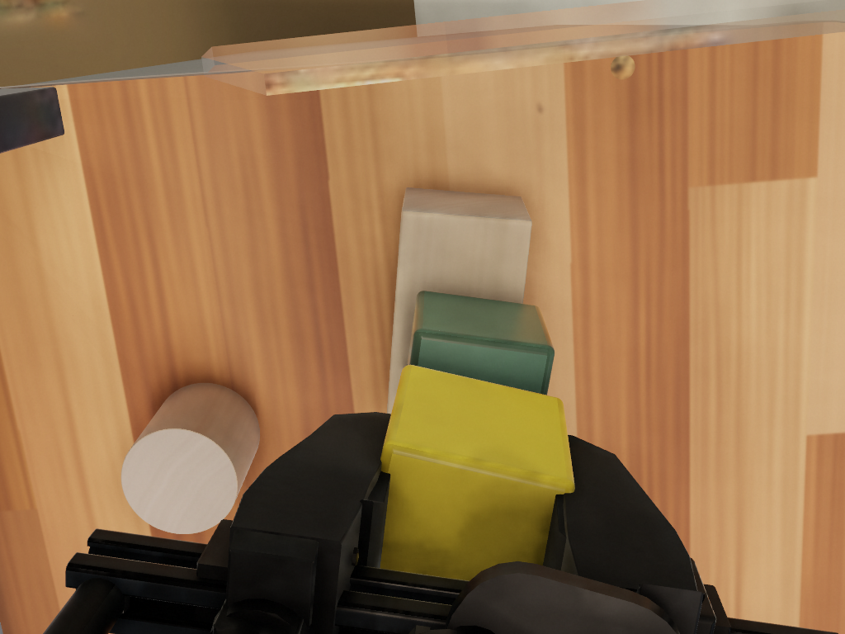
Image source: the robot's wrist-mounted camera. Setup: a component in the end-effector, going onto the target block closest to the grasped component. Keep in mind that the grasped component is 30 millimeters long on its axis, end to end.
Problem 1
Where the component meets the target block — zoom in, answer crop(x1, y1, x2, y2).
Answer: crop(220, 200, 590, 570)
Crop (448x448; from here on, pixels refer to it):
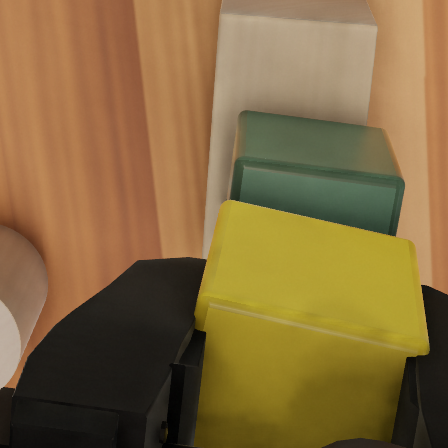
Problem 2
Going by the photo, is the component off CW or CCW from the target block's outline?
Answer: It's off 4° CW.
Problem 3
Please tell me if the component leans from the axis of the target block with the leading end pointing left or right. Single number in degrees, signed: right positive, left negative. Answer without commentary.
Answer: 4
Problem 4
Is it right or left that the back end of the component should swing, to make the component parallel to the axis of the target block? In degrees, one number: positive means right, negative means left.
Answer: 4
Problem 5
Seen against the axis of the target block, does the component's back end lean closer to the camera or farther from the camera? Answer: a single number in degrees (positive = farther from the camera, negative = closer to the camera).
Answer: 3
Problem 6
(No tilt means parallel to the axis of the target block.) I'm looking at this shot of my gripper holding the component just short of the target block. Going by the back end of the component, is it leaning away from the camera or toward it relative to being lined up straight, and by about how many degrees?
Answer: Away from the camera, 3°
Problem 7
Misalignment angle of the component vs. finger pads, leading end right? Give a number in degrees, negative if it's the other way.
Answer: 0
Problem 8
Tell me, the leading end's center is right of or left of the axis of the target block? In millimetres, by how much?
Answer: 2.1 mm left
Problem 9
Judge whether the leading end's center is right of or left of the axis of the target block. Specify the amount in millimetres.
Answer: 2.1 mm left
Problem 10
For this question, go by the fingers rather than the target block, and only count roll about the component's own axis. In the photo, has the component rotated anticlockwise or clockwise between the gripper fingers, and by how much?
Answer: It has rotated 6° clockwise between the fingers.
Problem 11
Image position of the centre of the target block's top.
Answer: (308, 250)
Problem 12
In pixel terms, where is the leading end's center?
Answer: (298, 300)
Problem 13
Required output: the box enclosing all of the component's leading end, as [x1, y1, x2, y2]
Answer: [186, 194, 417, 400]
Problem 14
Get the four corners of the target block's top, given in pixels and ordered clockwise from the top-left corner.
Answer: (234, 157), (408, 180), (378, 338), (213, 317)
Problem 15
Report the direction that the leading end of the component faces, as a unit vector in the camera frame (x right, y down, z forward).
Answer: [0.08, -0.34, 0.94]
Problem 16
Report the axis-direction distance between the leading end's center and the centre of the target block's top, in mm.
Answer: 19.7
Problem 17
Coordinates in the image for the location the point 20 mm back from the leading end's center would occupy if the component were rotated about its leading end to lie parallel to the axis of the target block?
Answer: (303, 365)
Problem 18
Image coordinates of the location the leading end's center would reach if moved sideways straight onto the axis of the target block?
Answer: (313, 301)
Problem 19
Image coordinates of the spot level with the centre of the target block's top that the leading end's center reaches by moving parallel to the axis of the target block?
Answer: (295, 249)
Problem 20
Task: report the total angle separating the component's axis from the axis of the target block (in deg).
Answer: 5
